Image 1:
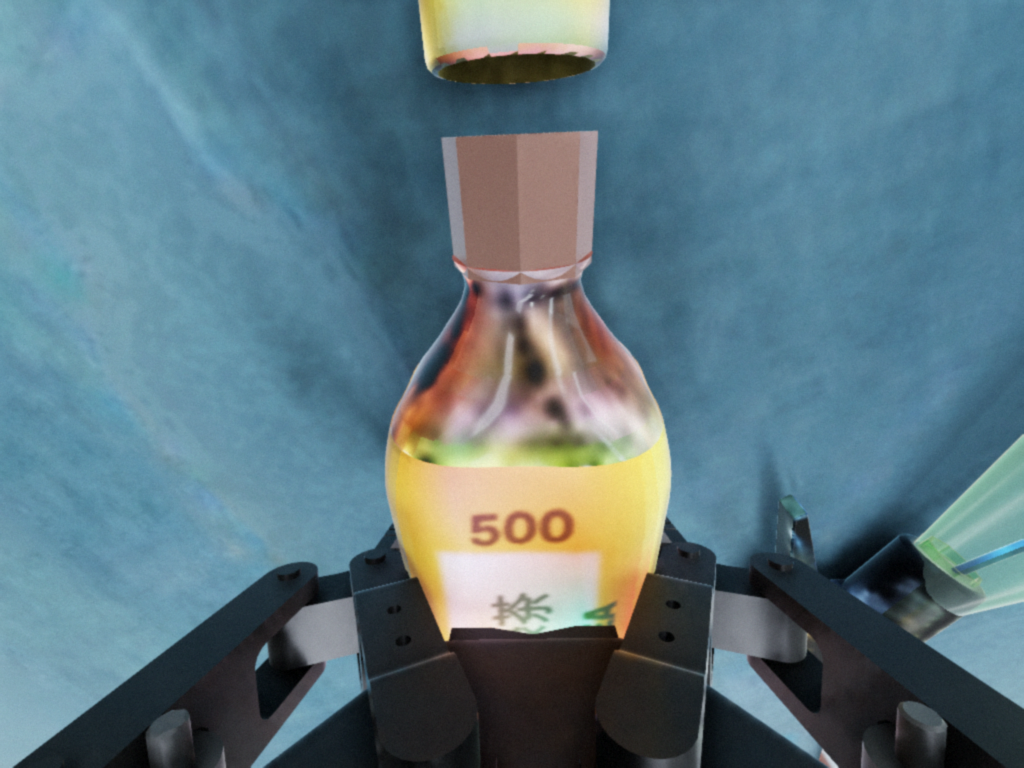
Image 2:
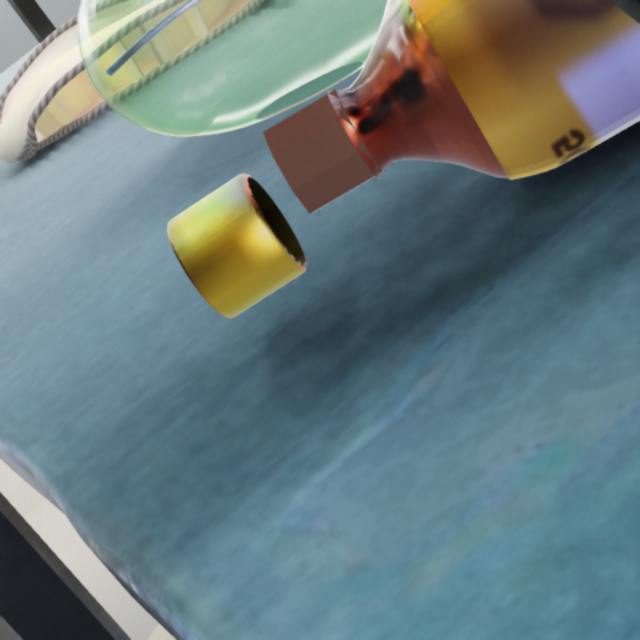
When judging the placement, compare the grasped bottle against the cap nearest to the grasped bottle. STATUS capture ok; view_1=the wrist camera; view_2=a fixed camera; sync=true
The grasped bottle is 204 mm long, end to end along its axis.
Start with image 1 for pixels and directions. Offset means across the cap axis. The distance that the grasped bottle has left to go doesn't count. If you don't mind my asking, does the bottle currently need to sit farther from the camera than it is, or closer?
farther
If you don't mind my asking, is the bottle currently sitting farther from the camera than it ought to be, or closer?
closer
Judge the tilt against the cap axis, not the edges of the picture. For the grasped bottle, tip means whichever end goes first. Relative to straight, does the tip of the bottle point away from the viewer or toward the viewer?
toward
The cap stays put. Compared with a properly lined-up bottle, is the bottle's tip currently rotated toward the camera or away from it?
The tip is rotated 2.7° toward the camera.
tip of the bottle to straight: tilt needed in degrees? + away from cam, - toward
+2.7°
